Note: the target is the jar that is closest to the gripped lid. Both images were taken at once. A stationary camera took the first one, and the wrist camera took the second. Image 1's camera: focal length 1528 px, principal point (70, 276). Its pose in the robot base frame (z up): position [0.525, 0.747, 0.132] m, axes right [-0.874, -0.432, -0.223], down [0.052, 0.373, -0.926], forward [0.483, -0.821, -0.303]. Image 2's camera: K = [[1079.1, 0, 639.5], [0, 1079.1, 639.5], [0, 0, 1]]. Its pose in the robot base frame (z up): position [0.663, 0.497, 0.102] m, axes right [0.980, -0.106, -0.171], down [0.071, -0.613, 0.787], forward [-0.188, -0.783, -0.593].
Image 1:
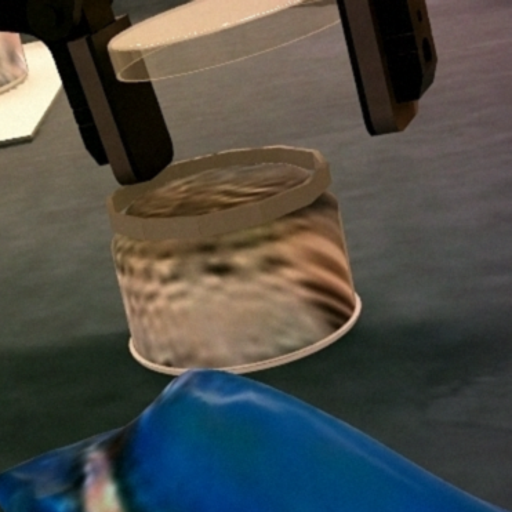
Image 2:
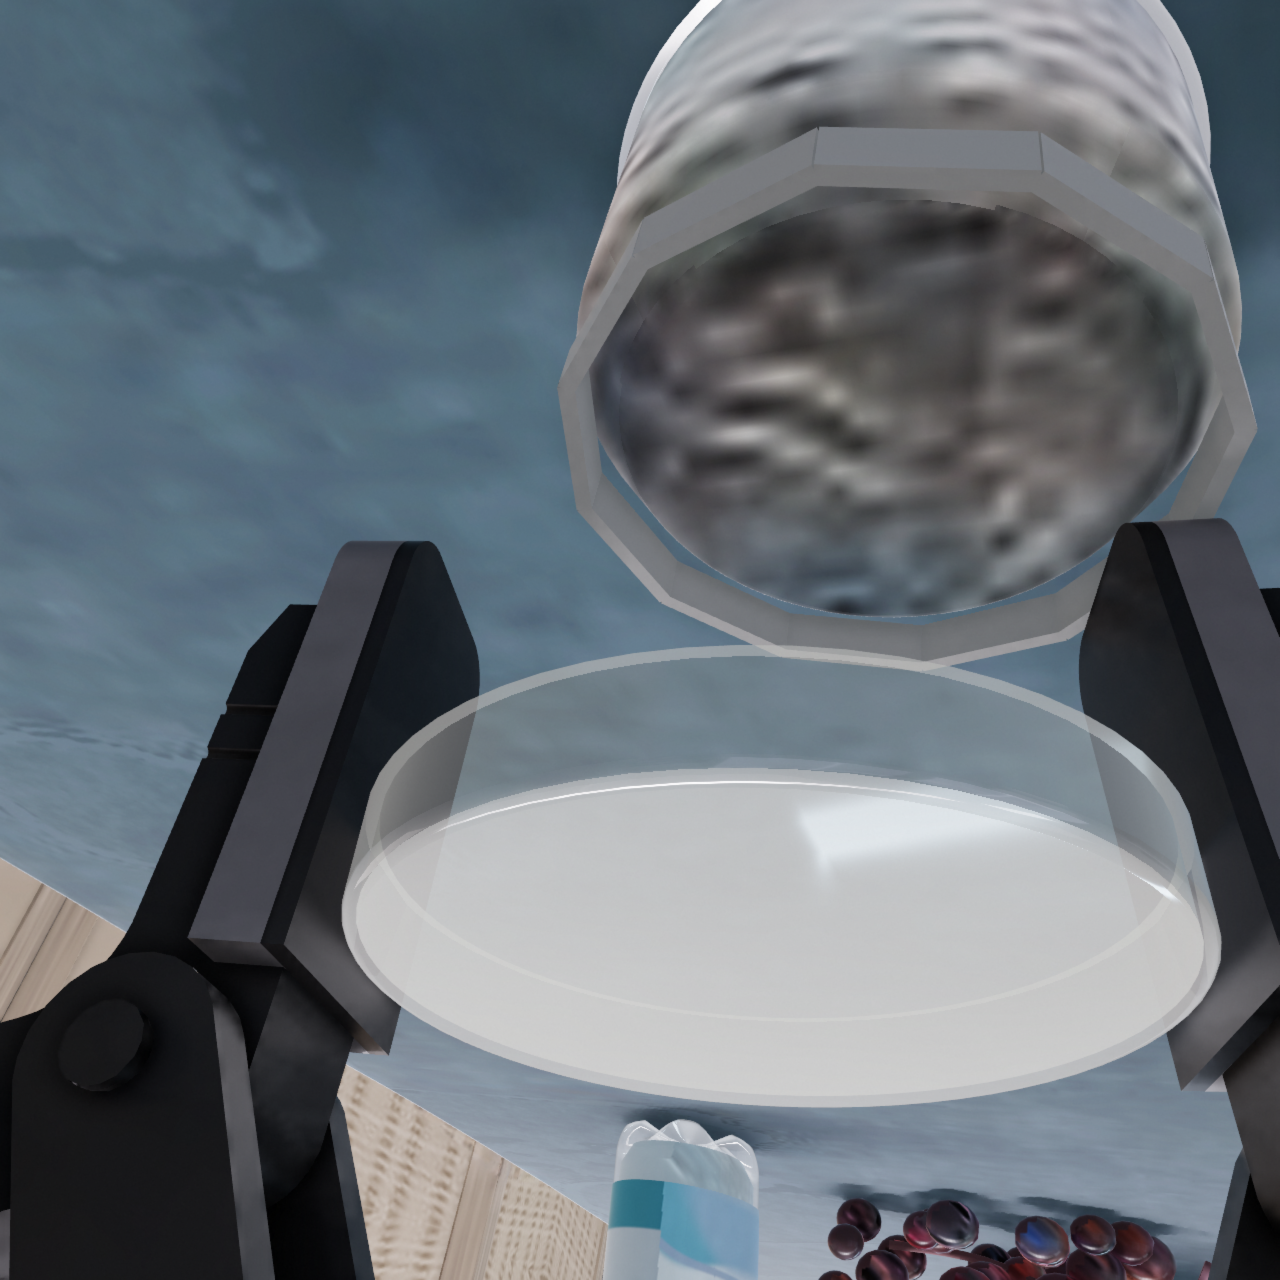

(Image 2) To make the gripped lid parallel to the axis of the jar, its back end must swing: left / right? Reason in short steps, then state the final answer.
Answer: Leading end at (761, 886)
10 mm back along its center line: (760, 1021)
If it were straight, that would be at (746, 1020)
The difference has a component of 13.9 px right
At about 14.7 px/mm, that's 13.9 / 14.7 = 0.9 mm
Its back end leans asin(0.9 / 10) = 5° that way, so its leading end points left
=> Left
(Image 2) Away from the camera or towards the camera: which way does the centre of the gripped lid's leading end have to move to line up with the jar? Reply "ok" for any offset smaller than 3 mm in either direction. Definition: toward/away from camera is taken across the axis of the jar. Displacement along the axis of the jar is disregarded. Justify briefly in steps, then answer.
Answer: Image 2: leading end at (761, 886), jar at (880, 473)
Image 1: leading end at (238, 38), jar at (214, 181)
Let g be the gap along the axis, d the offset away from image 2's camera, and s the offset to the right in image 2
s ≈ -6.2 mm
In image 2 it looks 30.5 mm out along the axis: 0.69 g + 0.72 d + 0.04 s = 30.5
In image 1 it looks 31.1 mm out along the axis: 0.96 g + 0.24 d + 0.11 s = 31.1
Solving: g = 29.5 mm, d = 14.4 mm
=> Towards
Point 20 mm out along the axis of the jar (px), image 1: (197, 97)
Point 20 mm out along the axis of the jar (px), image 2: (868, 678)
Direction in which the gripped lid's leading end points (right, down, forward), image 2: [0.08, -0.79, 0.61]
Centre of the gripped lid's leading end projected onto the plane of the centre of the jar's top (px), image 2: (795, 587)
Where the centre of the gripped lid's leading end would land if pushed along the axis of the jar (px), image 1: (261, 159)
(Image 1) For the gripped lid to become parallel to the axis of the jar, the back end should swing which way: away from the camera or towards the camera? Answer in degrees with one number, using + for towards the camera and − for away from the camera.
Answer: +2
